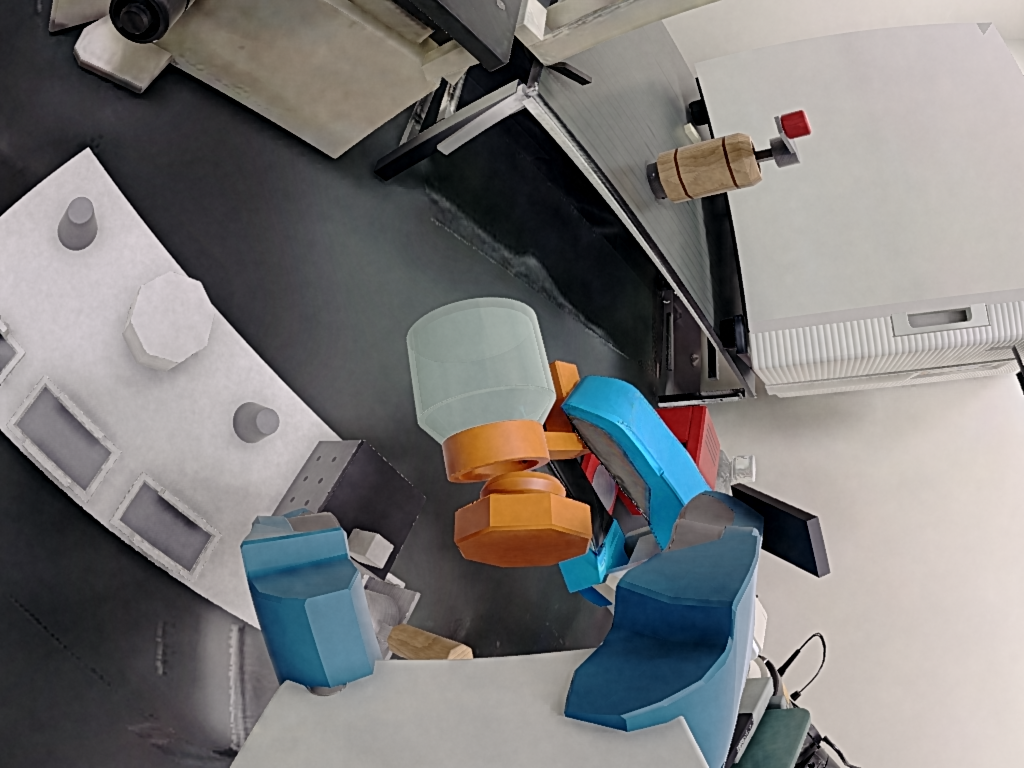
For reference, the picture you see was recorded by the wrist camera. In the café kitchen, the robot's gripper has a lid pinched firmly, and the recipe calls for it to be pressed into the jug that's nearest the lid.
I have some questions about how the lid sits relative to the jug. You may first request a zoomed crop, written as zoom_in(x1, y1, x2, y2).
zoom_in(410, 350, 650, 590)
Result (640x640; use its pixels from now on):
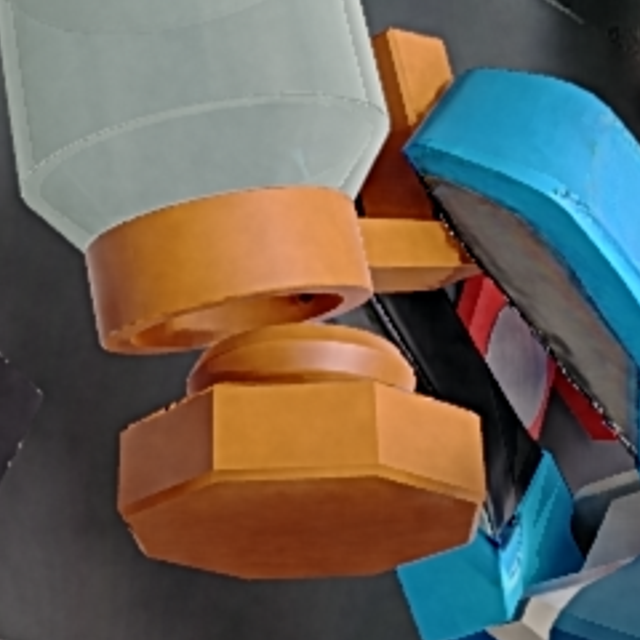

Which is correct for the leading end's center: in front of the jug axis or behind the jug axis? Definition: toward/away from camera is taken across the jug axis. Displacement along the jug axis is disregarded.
in front

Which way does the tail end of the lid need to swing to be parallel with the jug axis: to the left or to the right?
right

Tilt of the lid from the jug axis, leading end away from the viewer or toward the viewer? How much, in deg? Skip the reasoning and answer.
18° away

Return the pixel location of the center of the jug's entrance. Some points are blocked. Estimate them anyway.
(238, 322)

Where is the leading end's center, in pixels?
(300, 369)

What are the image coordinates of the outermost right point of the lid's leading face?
(408, 362)

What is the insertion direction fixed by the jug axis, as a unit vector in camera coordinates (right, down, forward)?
[-0.20, -0.92, 0.33]

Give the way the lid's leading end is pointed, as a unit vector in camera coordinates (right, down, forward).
[-0.01, -0.80, 0.60]

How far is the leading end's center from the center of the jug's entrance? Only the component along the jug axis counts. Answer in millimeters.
10 mm

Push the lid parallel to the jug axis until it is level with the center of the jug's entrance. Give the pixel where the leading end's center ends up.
(285, 296)

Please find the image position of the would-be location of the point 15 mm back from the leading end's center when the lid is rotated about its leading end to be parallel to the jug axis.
(323, 478)
